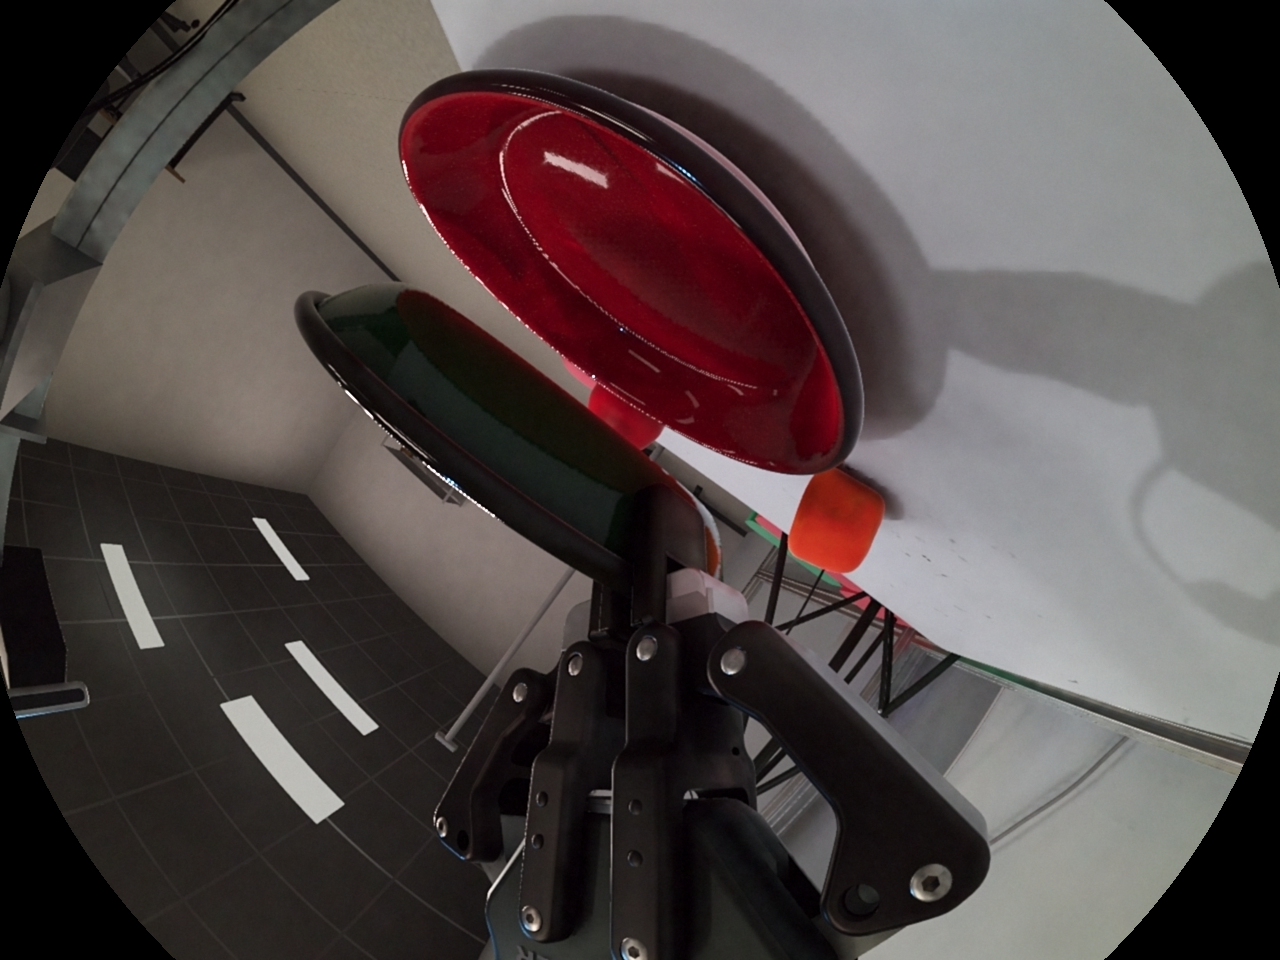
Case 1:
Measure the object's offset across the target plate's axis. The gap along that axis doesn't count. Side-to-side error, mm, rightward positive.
10.4 mm

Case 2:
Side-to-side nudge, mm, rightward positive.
-10.4 mm

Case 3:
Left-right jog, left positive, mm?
10.4 mm

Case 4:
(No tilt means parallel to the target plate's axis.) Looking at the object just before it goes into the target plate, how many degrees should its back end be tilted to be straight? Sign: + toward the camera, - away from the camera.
+5.0°

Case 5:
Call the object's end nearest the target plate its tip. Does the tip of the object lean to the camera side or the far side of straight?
It leans to the camera side, by 5.0°.
